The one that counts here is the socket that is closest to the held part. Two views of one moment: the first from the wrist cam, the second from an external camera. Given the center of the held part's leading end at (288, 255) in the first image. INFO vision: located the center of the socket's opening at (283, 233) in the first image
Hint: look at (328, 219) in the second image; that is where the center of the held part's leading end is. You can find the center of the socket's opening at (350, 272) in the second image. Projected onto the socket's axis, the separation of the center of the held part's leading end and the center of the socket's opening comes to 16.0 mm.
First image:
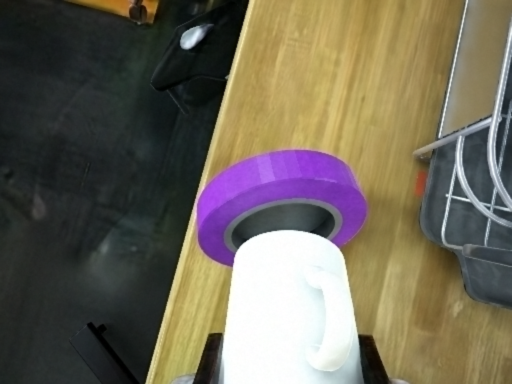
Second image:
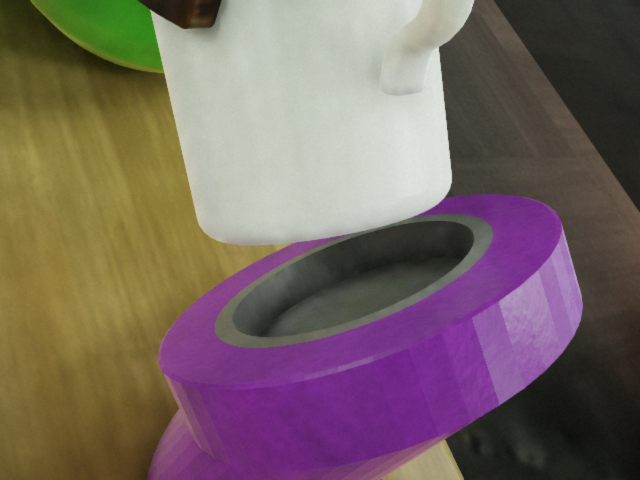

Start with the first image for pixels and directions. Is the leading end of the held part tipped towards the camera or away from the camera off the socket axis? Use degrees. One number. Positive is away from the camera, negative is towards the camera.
6
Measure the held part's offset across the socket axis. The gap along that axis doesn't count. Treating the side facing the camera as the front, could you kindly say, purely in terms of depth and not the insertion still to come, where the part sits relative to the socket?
Behind it
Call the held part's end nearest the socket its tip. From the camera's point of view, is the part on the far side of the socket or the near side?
The far side
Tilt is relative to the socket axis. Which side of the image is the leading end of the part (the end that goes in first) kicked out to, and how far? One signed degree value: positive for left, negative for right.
-10°
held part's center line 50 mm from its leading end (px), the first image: (291, 338)
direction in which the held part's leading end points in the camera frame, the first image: [0.04, -0.75, 0.66]
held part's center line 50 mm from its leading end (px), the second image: (296, 26)
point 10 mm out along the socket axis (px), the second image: (338, 239)
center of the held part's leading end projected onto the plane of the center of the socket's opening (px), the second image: (348, 273)
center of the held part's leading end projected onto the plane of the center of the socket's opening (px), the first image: (283, 233)
